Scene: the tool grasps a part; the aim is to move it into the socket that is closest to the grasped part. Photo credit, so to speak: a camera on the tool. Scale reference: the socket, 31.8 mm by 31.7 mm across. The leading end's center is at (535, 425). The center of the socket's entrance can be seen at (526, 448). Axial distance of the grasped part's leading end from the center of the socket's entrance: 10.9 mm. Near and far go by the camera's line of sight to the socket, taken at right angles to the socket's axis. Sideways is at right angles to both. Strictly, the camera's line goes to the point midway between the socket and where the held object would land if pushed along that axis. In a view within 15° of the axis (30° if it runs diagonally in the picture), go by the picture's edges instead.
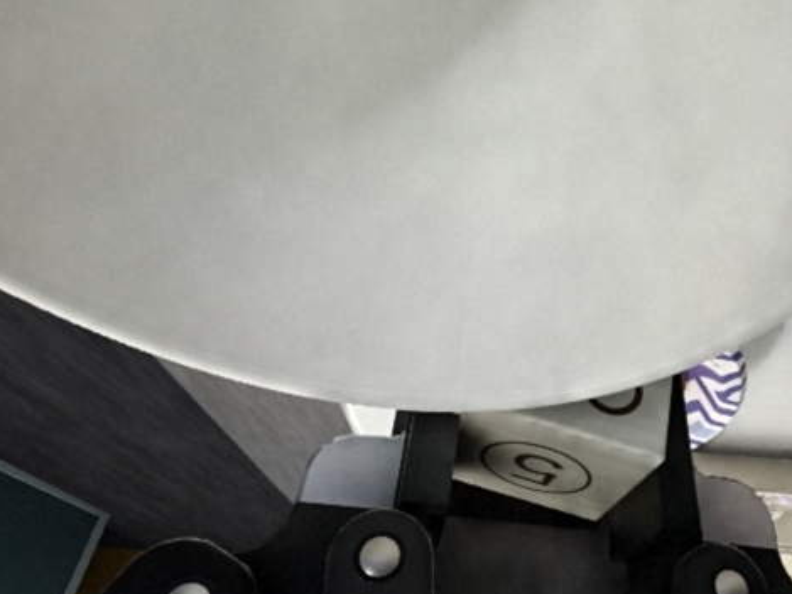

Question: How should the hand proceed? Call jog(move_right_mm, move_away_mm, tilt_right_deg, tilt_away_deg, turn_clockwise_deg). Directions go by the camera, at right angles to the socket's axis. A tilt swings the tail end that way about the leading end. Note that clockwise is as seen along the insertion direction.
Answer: jog(0.3, -0.1, 0, 0, -10)
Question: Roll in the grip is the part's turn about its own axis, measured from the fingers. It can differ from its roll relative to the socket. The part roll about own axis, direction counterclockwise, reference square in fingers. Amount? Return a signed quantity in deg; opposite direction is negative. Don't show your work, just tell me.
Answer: -10
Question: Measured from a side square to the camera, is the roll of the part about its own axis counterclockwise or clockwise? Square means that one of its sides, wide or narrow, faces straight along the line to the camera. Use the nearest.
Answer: counterclockwise
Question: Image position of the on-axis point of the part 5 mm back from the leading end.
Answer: (541, 414)
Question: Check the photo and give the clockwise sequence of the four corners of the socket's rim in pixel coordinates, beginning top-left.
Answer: (460, 372), (597, 392), (599, 531), (440, 515)
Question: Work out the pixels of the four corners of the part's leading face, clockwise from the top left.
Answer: (482, 341), (619, 384), (597, 522), (435, 474)
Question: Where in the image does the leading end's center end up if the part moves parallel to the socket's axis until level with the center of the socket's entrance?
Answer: (524, 446)
